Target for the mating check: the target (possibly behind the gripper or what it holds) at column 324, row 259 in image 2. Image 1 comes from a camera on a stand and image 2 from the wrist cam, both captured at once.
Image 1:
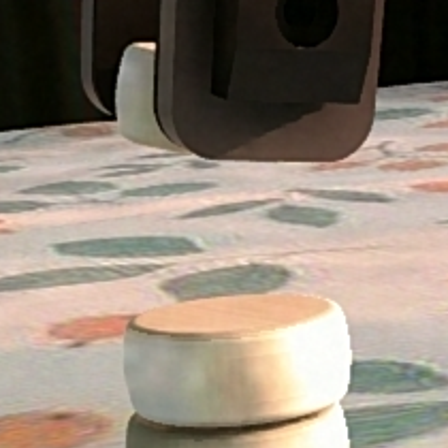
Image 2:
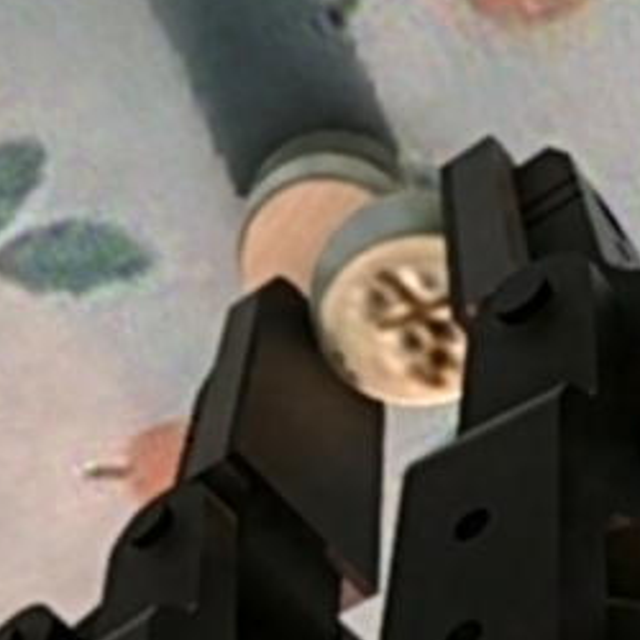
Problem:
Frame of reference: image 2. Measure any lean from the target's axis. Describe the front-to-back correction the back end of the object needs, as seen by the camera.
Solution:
Leaning toward the camera

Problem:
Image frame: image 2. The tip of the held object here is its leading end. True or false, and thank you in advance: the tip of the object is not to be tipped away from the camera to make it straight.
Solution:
False

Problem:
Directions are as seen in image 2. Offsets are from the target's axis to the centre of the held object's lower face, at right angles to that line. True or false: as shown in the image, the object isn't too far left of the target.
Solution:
True

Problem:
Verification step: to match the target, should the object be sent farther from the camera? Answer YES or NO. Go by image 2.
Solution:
YES

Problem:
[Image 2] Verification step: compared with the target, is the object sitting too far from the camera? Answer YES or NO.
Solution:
NO

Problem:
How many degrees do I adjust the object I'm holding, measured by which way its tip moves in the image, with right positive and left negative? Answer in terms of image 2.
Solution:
4°

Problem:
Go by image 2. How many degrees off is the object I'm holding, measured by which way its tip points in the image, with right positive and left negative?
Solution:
-4°
